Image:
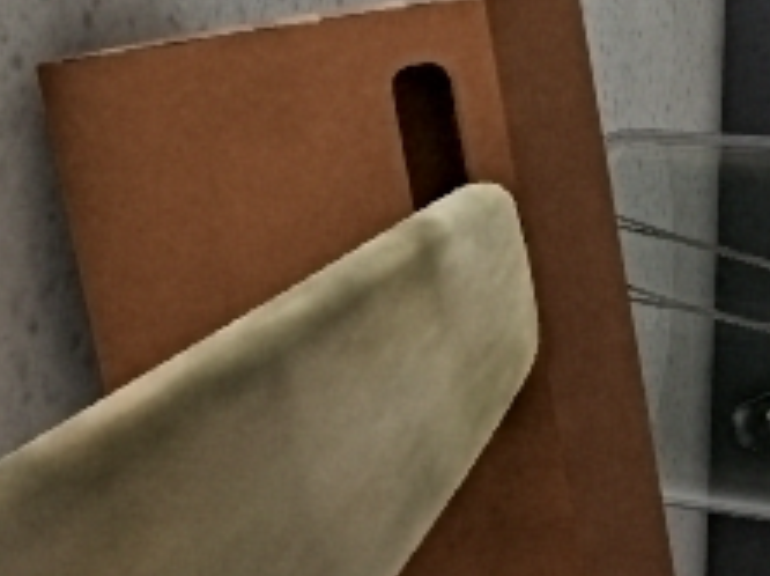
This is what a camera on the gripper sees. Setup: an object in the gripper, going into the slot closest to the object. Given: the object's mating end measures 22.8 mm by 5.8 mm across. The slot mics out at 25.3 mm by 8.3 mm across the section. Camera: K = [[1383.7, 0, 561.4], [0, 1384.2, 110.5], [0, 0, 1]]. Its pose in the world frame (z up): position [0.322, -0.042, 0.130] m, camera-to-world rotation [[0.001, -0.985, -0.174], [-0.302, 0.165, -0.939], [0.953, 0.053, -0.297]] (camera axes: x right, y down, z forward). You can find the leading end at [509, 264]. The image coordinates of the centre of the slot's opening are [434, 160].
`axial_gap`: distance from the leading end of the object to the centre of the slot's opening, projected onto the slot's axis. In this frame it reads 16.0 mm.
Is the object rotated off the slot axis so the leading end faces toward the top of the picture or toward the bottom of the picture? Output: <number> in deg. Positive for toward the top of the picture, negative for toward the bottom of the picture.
-3.3

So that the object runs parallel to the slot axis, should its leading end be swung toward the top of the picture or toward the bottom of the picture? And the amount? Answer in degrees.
3.3° up

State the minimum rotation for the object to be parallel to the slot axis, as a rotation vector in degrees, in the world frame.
[-7, 0, 3]
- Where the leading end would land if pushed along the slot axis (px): [551, 230]

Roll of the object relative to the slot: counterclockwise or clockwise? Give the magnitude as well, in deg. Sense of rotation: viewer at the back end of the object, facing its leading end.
1.8° counterclockwise

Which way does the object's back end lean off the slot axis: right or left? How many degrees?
6.5° right

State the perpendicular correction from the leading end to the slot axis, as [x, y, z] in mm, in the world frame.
[8.1, 0.0, -16.1]
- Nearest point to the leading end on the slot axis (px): [382, 186]
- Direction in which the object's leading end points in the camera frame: [0.19, -0.11, 0.98]

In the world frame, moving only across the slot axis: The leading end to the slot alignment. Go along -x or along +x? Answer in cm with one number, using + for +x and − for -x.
+0.8

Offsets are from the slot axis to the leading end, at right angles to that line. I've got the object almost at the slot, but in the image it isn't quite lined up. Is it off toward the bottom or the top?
bottom
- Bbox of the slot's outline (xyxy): [393, 63, 475, 254]
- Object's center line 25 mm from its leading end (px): [452, 320]
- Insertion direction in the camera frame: [0.30, -0.17, 0.94]

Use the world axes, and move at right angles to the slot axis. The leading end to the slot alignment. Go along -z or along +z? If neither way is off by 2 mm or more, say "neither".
-z

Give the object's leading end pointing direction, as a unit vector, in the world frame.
[-0.06, -0.99, -0.11]
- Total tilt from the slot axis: 7.4°
